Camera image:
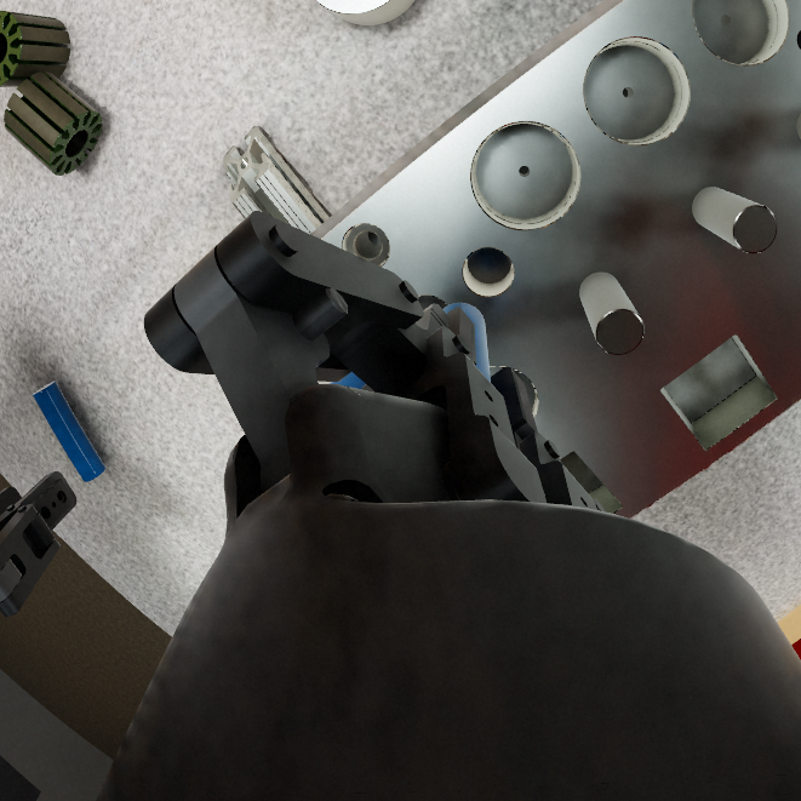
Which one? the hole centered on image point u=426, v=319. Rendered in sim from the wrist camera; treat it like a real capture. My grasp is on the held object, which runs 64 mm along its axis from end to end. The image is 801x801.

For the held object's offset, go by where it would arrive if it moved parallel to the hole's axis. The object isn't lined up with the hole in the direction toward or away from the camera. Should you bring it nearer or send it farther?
Farther
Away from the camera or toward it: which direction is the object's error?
Toward the camera.
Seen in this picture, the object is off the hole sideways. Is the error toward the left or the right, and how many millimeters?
Toward the right, 12 mm
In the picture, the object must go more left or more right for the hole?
More left
